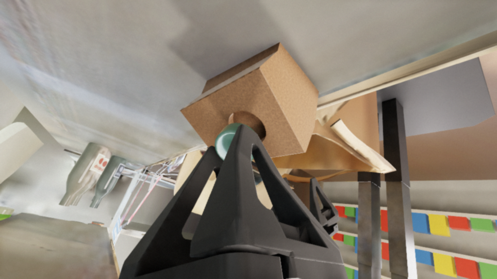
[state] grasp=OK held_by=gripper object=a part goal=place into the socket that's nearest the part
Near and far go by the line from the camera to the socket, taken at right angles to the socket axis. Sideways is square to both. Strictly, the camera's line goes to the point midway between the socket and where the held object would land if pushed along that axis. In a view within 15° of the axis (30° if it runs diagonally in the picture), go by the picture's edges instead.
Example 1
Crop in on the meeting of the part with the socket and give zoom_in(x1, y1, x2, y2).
zoom_in(210, 80, 310, 180)
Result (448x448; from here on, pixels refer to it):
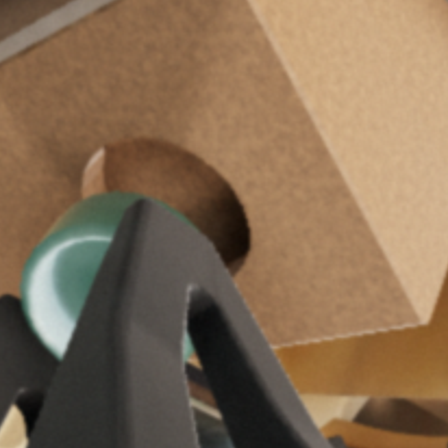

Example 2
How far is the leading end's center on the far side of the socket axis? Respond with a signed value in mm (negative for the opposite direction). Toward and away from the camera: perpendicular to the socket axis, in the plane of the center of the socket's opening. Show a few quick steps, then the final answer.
Leading end at [130, 272], socket at [163, 218]
Gap along the axis ≈ 8.9 mm
Pushed straight in, it lands at [155, 239]
Its miss has a component of 21.7 px farther from the camera
Scale that way ≈ 4.29 px/mm
Offset = 21.7 / 4.29 = 5.1 mm
Answer: 5.1

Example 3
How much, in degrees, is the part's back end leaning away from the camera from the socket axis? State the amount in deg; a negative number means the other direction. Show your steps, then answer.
If it were straight, the part would be seen about 49° from end-on
It's seen about 34° from end-on
Its back end leans 49 - 34 = 15° closer to the camera, so its leading end points farther from the camera
Answer: -15

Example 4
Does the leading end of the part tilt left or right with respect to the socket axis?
Left
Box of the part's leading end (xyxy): [46, 191, 217, 346]
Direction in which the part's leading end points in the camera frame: [0.24, -0.48, 0.84]
